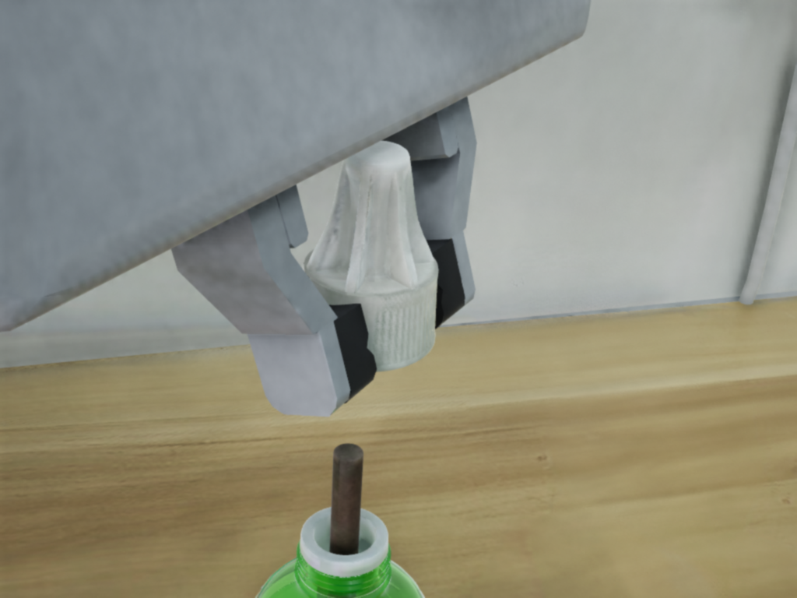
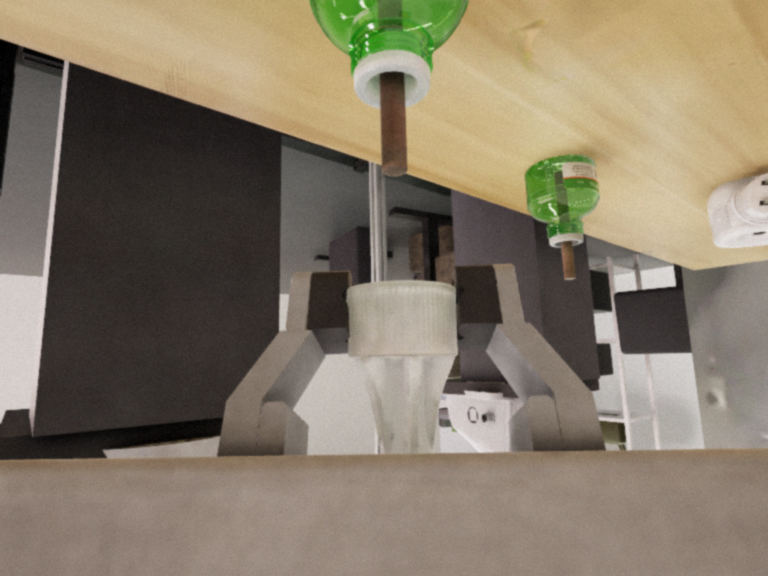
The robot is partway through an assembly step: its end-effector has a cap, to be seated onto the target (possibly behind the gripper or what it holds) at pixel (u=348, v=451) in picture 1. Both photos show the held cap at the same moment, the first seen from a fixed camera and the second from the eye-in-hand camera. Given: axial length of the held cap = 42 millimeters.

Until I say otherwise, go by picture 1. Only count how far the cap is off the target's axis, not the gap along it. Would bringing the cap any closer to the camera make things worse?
Yes
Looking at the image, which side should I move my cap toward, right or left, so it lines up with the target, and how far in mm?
Left, 3 mm
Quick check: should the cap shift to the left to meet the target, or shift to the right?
It should shift to the left.
